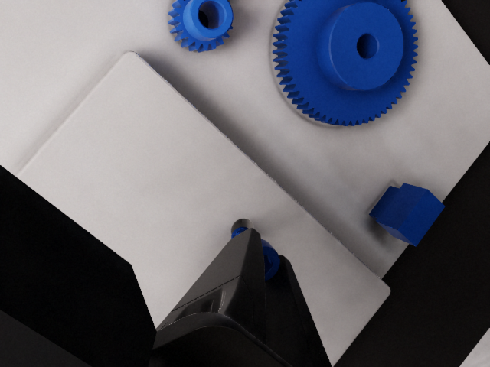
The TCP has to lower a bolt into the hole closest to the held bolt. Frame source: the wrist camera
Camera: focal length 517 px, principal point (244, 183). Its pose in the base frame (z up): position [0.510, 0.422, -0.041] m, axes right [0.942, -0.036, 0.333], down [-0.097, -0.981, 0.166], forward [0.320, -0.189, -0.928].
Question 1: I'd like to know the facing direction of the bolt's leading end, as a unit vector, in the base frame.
[0.09, 0.07, -0.99]
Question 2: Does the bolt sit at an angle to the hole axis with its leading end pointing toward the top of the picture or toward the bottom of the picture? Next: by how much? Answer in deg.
up, 3.9 deg
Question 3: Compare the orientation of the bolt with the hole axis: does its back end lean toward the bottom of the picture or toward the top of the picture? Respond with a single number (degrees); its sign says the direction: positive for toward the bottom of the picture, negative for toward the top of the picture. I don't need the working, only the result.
3.9
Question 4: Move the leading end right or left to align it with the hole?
right
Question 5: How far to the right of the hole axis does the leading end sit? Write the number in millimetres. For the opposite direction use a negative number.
-1.2
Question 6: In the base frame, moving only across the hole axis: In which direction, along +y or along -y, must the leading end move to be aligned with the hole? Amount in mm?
+y, 1.7 mm
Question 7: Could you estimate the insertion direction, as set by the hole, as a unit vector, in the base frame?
[0.00, 0.00, -1.00]
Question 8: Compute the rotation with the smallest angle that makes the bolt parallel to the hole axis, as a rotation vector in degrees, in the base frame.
[-4, 5, 0]
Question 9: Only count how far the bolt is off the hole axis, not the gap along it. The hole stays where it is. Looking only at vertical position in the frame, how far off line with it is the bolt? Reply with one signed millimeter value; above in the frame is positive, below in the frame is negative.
-1.8 mm
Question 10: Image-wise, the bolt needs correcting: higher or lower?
Higher
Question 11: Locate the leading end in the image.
(241, 236)
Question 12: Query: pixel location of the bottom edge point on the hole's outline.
(242, 241)
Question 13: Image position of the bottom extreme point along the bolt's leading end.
(241, 246)
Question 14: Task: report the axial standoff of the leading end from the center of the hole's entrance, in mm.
2.1 mm
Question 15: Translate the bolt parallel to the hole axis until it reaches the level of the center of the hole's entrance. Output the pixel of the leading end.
(239, 234)
